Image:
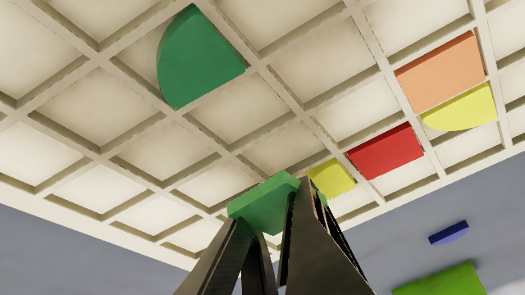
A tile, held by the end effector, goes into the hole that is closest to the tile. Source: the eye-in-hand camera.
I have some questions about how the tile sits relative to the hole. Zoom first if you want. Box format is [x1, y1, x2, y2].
[160, 10, 420, 270]
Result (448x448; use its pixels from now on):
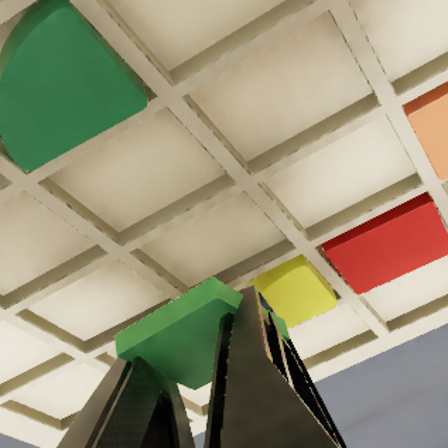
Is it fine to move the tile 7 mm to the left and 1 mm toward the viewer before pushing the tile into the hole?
No. That move goes the wrong way. Tilt the tile's rear end 3° to the right and 2° away from the viewer, pivoting on its leading end. Turn it 9° clockwise, as seen from its rear end. Move the tile 7 mm to the right and 1 mm toward the viewer. Then guide it straight in.
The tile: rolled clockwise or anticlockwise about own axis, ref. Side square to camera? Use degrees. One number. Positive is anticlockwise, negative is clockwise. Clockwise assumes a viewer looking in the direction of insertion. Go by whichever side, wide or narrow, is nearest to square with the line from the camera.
+32
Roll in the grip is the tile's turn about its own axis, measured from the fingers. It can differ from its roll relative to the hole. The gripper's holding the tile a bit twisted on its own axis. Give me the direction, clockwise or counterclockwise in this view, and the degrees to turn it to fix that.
Clockwise, 9°
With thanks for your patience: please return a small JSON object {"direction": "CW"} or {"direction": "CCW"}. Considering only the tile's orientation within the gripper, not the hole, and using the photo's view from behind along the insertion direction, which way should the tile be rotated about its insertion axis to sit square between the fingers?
{"direction": "CW"}
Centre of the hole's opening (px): (216, 250)
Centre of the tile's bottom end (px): (200, 327)
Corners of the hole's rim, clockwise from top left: (129, 252), (243, 191), (296, 248), (192, 300)
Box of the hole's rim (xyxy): [129, 191, 296, 300]
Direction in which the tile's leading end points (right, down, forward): [-0.16, -0.78, 0.61]
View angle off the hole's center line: 56°
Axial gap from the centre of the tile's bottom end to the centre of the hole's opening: 16 mm
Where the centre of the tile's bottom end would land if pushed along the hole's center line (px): (183, 263)
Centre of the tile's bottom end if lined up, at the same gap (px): (235, 313)
